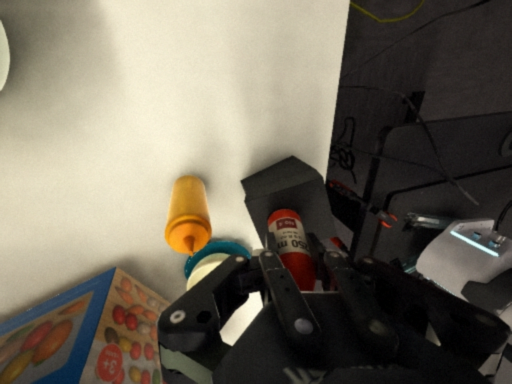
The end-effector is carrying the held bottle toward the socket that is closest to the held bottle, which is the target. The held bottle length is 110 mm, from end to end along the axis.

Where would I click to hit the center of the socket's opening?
(283, 222)
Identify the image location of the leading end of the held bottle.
(283, 220)
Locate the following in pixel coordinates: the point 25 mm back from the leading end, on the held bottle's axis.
(287, 238)
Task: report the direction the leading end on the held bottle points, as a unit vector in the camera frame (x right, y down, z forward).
[-0.02, -0.55, 0.84]
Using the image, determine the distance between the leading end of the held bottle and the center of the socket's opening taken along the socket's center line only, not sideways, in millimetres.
4
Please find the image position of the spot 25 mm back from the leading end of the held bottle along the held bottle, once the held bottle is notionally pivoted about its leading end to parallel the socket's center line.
(286, 234)
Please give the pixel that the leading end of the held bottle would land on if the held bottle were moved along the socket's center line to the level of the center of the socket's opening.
(282, 218)
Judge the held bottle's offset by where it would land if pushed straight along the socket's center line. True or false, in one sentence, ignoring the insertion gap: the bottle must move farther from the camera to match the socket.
True, it must move farther from the camera.
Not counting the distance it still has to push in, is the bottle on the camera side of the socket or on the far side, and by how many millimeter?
On the camera side, 6 mm.
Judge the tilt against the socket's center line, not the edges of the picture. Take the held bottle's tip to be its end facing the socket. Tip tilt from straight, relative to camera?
11.6° toward the camera.
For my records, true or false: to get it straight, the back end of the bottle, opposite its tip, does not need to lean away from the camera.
True
